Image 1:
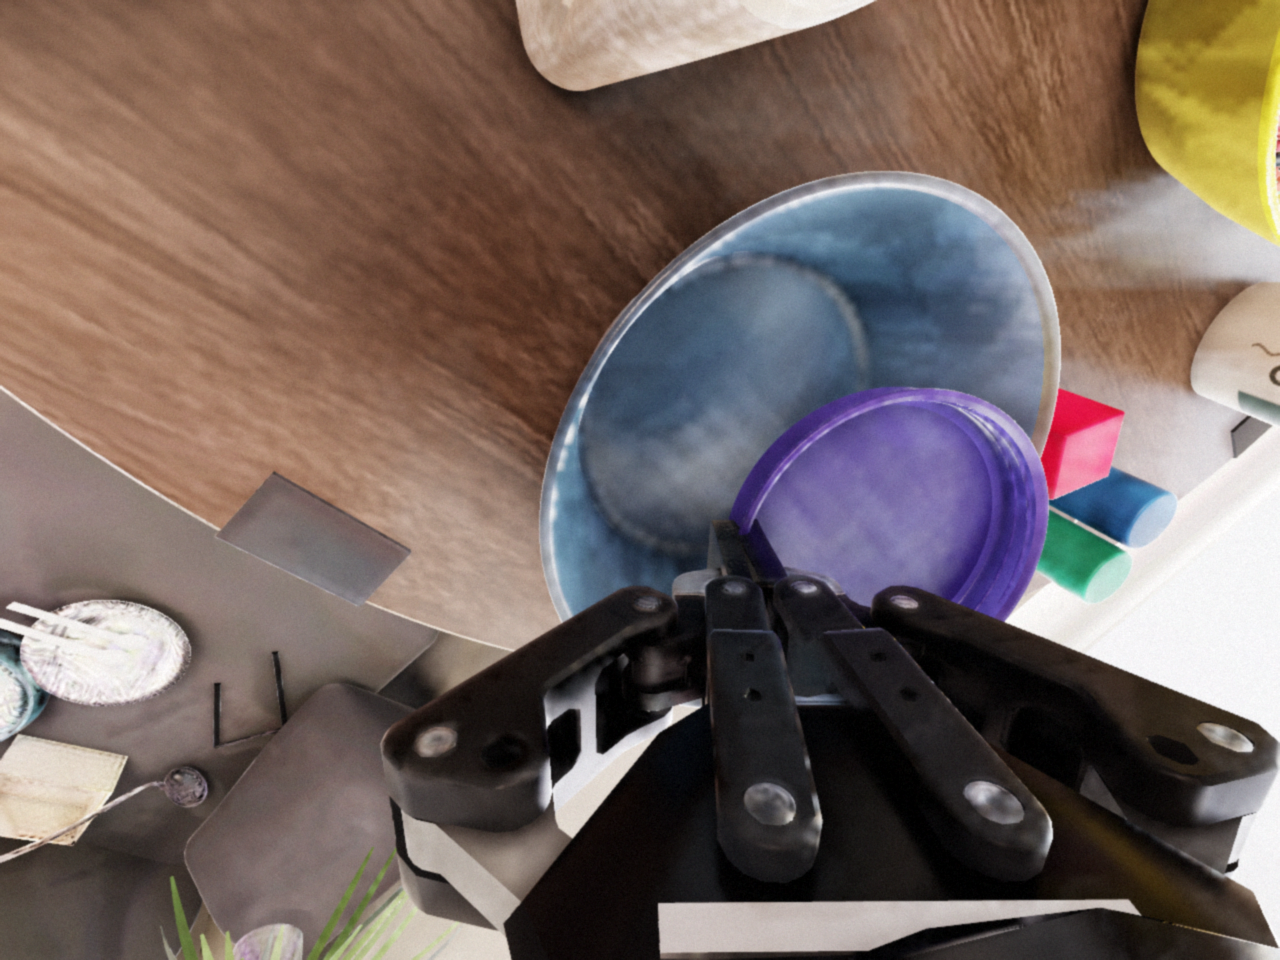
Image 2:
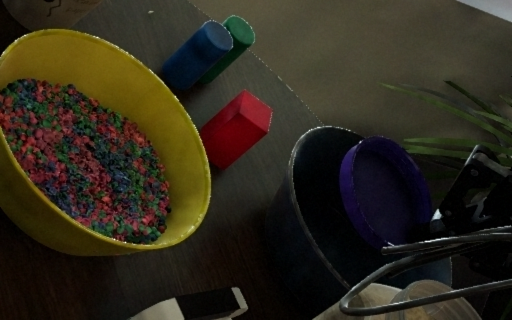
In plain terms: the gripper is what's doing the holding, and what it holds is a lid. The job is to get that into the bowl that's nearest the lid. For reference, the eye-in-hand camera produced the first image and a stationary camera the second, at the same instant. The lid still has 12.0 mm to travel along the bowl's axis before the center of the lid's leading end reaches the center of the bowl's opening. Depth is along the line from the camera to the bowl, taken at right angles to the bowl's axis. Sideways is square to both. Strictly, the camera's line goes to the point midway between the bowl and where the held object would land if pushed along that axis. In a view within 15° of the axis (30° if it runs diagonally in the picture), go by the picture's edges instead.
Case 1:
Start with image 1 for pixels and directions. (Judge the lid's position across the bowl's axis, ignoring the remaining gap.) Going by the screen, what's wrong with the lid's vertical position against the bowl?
It's low
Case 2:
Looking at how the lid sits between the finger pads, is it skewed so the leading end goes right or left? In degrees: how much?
Left, 10°
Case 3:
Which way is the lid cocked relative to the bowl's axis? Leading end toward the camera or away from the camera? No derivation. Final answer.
Away
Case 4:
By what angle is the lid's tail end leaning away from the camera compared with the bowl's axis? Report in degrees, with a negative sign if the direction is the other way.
-12
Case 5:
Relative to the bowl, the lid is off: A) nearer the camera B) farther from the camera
B
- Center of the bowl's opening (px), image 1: [822, 494]
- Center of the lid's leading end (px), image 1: [866, 536]
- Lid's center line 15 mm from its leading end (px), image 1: [895, 559]
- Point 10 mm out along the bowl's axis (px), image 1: [843, 510]
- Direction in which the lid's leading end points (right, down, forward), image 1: [-0.19, -0.34, 0.92]
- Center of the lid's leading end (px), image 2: [378, 198]
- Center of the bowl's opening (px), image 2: [373, 220]
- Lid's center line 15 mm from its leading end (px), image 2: [392, 192]
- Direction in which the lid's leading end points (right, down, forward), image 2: [-0.68, 0.33, 0.65]
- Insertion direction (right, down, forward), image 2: [-0.62, 0.52, 0.58]
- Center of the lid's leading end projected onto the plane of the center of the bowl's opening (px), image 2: [368, 206]
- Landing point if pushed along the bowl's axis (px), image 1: [841, 516]
